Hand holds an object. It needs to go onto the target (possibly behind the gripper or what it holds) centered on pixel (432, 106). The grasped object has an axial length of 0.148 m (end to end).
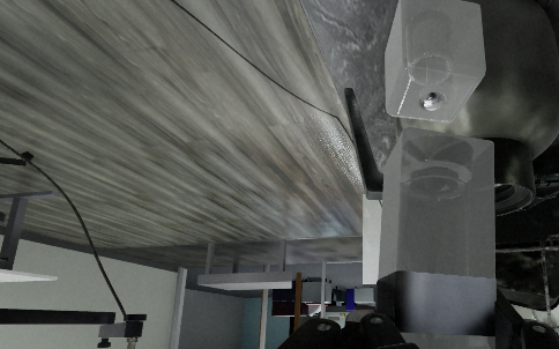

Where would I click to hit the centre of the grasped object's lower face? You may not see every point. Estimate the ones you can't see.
(434, 155)

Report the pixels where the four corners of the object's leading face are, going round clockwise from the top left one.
(404, 124), (496, 140), (456, 177), (383, 166)

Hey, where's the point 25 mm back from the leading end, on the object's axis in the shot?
(433, 198)

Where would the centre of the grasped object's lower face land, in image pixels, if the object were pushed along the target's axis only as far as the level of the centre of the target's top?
(431, 100)

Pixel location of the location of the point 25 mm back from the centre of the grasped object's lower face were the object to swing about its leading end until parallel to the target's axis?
(436, 198)

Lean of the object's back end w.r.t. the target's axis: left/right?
left

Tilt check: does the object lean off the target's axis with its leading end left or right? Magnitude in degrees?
right, 4 deg

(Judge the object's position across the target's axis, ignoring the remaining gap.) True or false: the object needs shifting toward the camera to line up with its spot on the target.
False

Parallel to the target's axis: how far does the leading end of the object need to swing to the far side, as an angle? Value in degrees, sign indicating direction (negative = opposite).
1

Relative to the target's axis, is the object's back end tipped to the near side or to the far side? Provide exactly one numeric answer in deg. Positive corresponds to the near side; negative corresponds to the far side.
-1

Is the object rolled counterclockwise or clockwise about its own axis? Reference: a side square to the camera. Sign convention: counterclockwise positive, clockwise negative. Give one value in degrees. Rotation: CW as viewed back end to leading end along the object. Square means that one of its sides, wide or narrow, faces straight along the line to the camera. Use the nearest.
-20
